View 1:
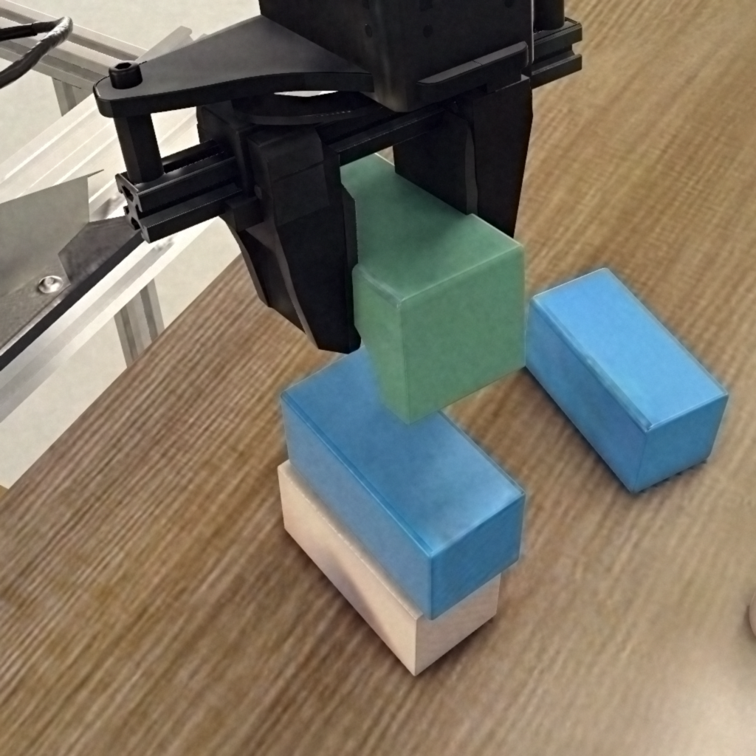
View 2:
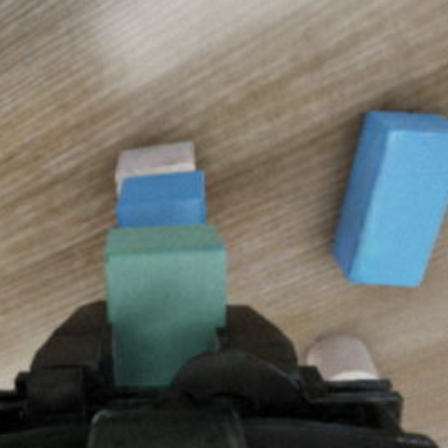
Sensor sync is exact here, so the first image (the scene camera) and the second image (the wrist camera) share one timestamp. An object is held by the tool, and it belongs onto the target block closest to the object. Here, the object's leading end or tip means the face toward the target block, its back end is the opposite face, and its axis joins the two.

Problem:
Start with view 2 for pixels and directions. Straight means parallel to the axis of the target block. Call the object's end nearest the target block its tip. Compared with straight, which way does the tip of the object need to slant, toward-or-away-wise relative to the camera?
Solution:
Toward the camera
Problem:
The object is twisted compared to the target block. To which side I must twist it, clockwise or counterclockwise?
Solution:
Counterclockwise
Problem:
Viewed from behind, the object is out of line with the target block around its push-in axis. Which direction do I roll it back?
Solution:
Counterclockwise
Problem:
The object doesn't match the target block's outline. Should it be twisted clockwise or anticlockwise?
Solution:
anticlockwise
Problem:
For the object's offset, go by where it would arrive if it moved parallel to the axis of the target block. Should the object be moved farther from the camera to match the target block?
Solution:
Yes
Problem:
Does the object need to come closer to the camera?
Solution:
No.
